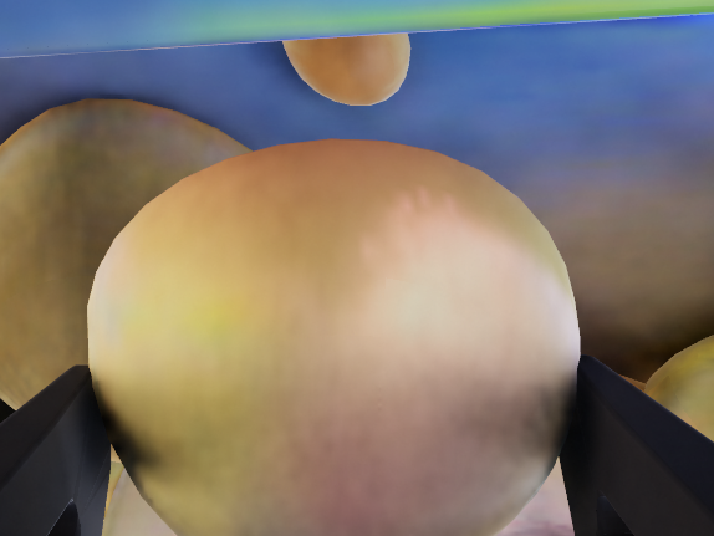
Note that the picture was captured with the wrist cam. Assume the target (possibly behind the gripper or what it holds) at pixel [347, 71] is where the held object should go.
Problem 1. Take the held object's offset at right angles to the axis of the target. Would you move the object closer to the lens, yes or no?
Yes
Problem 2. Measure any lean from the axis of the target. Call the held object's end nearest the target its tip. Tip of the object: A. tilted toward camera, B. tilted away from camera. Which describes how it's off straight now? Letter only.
B
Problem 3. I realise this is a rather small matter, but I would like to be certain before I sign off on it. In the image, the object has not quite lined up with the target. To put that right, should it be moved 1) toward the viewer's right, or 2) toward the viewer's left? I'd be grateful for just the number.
1
